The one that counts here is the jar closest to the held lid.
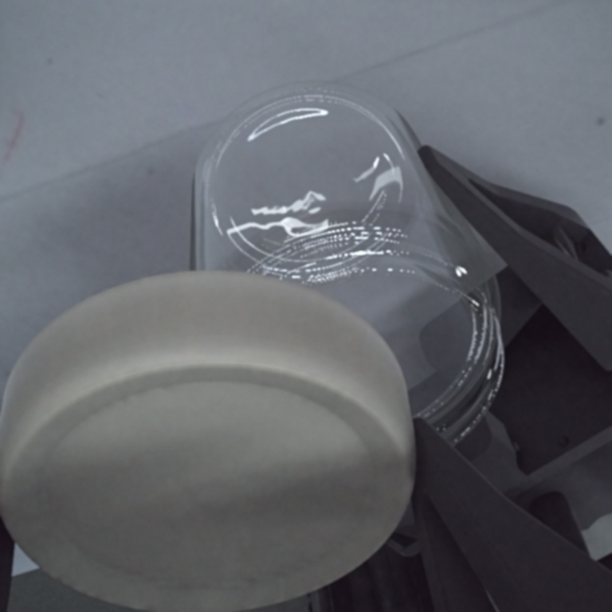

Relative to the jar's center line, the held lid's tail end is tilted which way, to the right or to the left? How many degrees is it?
Left, 1 deg

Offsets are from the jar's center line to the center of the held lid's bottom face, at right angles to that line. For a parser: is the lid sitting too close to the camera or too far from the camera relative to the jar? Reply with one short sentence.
It is too close to the camera.

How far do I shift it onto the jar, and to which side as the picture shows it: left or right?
34.7 mm to the right

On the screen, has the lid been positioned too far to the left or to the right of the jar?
It has been positioned too far to the left.

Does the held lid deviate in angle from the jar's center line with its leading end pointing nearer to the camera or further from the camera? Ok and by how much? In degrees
Nearer, 1 deg

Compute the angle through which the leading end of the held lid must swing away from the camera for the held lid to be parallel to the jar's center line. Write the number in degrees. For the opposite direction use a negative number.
1

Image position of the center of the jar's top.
(360,390)

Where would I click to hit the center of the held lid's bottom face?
(212,430)

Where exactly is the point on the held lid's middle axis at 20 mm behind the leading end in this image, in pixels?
(212,509)

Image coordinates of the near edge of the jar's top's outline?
(352,269)

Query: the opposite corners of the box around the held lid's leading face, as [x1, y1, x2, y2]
[3, 269, 406, 545]

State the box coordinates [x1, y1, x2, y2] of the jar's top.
[210, 268, 507, 486]

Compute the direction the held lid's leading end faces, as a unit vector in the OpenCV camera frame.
[-0.10, -0.62, 0.78]

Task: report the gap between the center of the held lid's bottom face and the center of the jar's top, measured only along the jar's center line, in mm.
18.0 mm

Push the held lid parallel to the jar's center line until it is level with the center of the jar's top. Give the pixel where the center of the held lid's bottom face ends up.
(210,373)

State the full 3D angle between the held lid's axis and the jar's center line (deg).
1 deg
